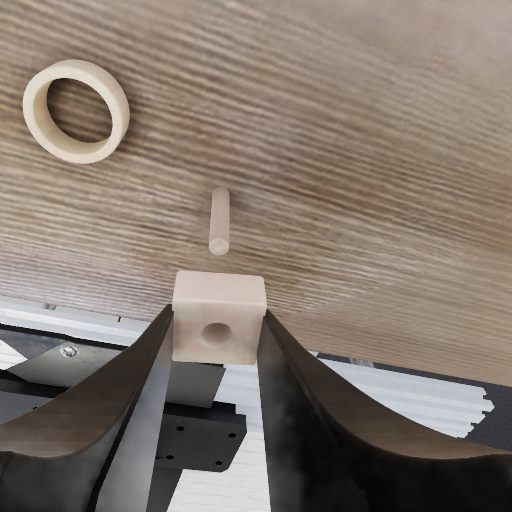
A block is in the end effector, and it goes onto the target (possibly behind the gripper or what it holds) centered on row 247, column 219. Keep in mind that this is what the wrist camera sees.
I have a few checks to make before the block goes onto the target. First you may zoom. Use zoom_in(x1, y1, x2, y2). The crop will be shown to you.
zoom_in(120, 200, 280, 360)
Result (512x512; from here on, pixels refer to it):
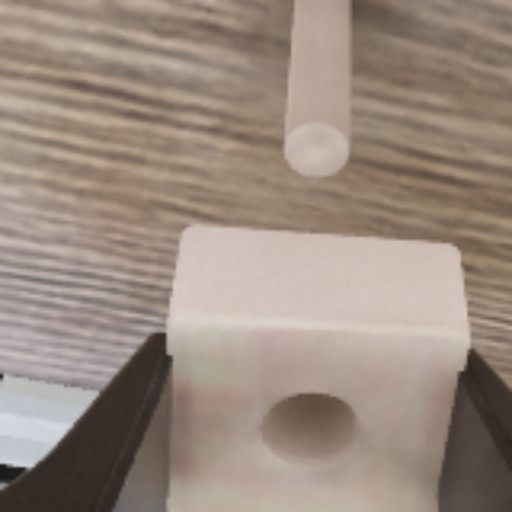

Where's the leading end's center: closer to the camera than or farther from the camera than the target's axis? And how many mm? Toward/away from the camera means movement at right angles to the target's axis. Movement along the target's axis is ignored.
Farther, 4 mm

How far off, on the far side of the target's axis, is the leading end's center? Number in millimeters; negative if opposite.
+4

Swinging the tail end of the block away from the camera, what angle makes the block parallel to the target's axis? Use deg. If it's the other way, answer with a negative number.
+1

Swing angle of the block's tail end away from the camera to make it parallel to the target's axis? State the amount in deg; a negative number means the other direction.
+1

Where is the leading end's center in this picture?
(312, 334)

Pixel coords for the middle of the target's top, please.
(316, 151)

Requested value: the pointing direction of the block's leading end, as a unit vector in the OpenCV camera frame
[-0.06, -0.56, 0.83]

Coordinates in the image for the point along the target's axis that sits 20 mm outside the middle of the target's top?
(313, 244)

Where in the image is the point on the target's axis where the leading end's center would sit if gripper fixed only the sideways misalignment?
(310, 308)

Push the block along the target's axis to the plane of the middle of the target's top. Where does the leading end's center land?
(318, 175)

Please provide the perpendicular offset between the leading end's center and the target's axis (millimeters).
4 mm
